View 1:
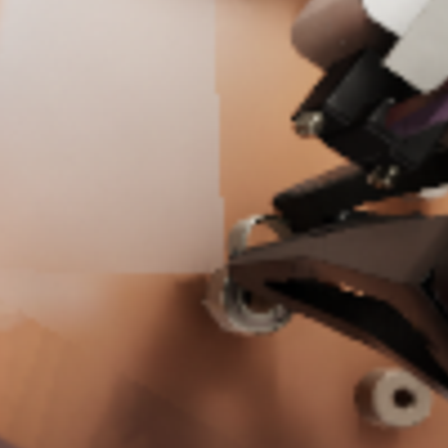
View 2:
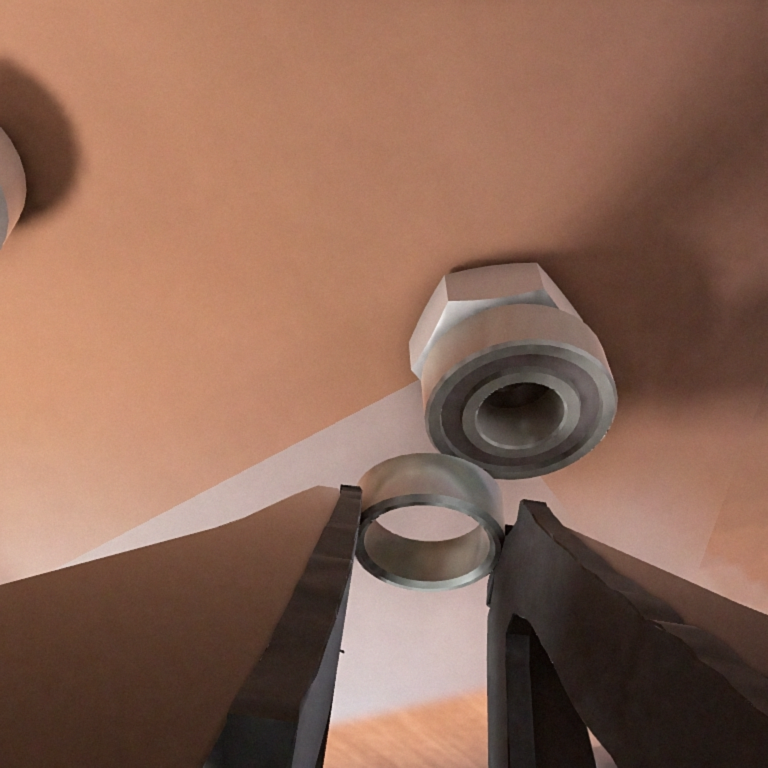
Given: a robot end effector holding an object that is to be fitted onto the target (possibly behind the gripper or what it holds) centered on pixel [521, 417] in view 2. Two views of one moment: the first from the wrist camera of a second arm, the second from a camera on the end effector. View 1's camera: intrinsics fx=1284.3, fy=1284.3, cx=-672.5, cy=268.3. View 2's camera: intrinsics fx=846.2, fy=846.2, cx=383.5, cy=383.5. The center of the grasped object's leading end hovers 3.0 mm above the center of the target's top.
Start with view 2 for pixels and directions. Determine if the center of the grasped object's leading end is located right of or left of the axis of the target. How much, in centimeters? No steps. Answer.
Left, 1.16 cm
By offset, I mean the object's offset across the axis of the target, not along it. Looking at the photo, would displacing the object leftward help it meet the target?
No
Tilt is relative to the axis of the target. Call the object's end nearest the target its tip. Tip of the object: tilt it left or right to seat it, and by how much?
Left by 5°
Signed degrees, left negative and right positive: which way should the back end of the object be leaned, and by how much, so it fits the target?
+5°
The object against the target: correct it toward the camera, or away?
toward the camera
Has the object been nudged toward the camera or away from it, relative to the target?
Away from it
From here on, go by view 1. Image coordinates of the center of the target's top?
(261,297)
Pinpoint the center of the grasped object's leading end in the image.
(255,247)
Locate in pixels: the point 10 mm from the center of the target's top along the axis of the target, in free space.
(286,296)
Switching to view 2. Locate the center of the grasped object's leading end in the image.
(428,500)
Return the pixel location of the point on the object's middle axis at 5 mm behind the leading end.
(426,534)
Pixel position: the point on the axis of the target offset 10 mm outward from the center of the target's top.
(533,484)
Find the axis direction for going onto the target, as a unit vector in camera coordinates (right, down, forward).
[-0.01, -0.66, 0.75]
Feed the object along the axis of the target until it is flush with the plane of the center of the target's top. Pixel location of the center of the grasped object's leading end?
(426,481)
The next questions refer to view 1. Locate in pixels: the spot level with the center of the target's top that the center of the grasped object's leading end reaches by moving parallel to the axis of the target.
(248,248)
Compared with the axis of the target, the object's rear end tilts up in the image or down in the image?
Up
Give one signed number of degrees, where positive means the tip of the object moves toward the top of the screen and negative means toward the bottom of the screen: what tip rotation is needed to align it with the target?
4
